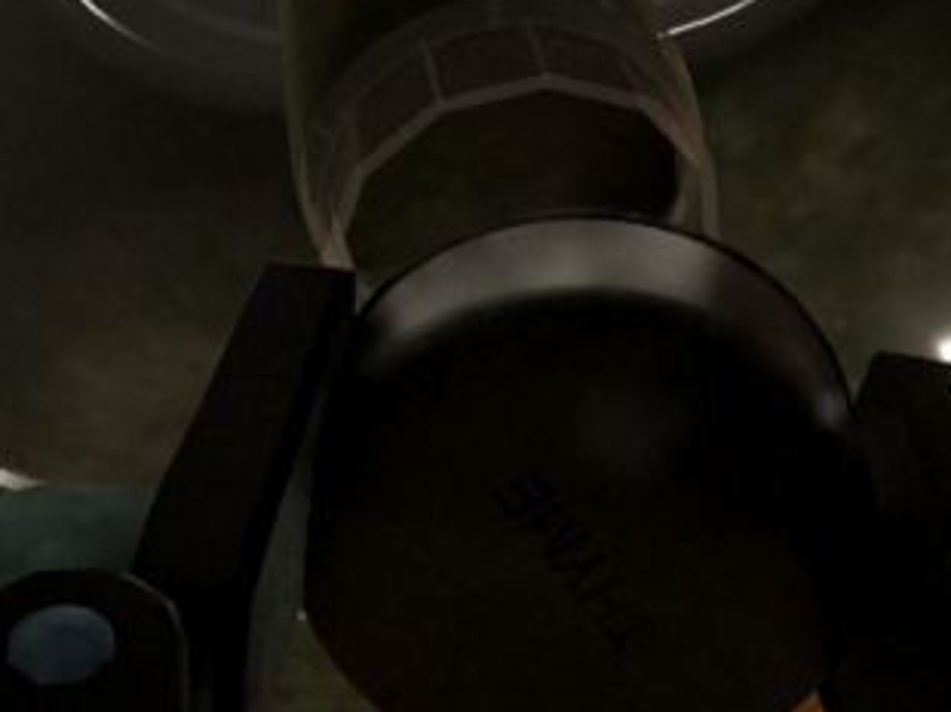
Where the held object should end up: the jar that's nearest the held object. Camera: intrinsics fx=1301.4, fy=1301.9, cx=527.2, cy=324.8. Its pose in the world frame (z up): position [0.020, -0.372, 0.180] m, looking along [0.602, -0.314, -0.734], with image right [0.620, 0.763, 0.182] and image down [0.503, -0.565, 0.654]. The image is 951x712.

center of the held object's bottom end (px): (581, 461)
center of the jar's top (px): (526, 253)
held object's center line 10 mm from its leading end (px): (580, 529)
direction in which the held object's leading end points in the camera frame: [0.05, -0.42, 0.91]
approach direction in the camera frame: [-0.18, -0.65, 0.73]
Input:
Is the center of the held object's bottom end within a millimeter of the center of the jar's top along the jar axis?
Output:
no
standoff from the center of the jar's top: 22.5 mm
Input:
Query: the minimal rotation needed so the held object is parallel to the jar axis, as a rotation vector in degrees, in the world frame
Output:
[0, 21, 0]
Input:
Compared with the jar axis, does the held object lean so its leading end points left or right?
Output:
right
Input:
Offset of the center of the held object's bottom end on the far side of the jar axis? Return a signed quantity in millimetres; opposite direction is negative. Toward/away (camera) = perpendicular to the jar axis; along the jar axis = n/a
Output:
4.5
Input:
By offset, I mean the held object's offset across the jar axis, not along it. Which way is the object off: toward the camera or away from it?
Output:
Away from the camera, 4.5 mm.
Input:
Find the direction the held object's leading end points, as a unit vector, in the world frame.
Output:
[0.36, -0.01, -0.93]
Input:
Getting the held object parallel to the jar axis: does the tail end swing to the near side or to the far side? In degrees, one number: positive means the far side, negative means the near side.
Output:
19
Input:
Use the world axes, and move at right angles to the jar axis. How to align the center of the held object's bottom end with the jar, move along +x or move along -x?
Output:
-x
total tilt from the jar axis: 21°
